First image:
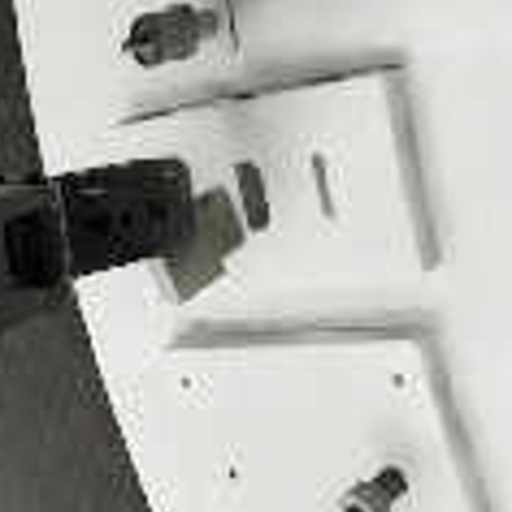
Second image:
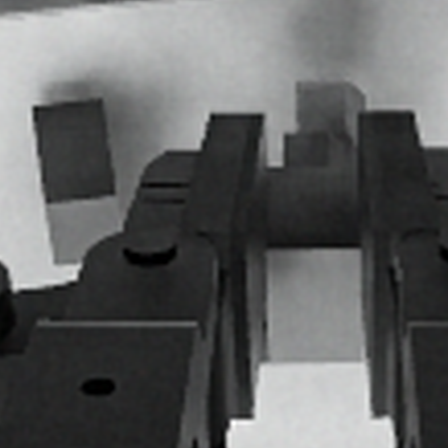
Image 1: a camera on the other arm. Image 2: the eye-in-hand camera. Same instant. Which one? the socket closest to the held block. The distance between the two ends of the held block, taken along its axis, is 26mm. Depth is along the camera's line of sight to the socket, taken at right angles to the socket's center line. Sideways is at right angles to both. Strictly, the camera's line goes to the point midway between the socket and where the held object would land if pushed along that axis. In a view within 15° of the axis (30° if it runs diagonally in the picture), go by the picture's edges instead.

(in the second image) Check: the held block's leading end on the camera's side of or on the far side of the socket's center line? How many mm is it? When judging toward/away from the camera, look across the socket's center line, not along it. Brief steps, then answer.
The second image: leading end at [315, 177], socket at [332, 135]
The first image: leading end at [230, 215], socket at [253, 195]
Let g be the gap along the axis, d the offset away from the second image's camera, and s the offset to the right in the second image
s ≈ -5.0 mm
In the second image it looks 4.3 mm out along the axis: 0.53 g + 0.85 d + 0.02 s = 4.3
In the first image it looks 7.8 mm out along the axis: 0.74 g - 0.13 d - 0.66 s = 7.8
Solving: g = 6.3 mm, d = 1.2 mm
Answer: Far side, 1.2 mm

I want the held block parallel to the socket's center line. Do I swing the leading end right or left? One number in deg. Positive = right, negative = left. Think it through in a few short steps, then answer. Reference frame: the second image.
Leading end at [315, 177]
20 mm back along its center line: [315, 276]
If it were straight, that would be at [353, 254]
The difference has a component of 44.0 px left
At about 7.78 px/mm, that's 44.0 / 7.78 = 5.7 mm
Its tail end leans asin(5.7 / 20) = 17° that way, so its leading end points right
Answer: -17

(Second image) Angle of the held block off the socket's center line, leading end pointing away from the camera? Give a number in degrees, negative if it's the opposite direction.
-3

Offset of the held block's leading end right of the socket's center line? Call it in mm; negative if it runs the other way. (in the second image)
-5.0
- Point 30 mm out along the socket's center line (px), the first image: [175, 232]
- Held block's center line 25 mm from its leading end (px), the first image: [158, 263]
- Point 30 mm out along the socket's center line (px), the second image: [393, 246]
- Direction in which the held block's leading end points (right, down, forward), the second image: [-0.03, -0.50, 0.86]
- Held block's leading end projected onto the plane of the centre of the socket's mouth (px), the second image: [305, 156]
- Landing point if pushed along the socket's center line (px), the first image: [246, 208]
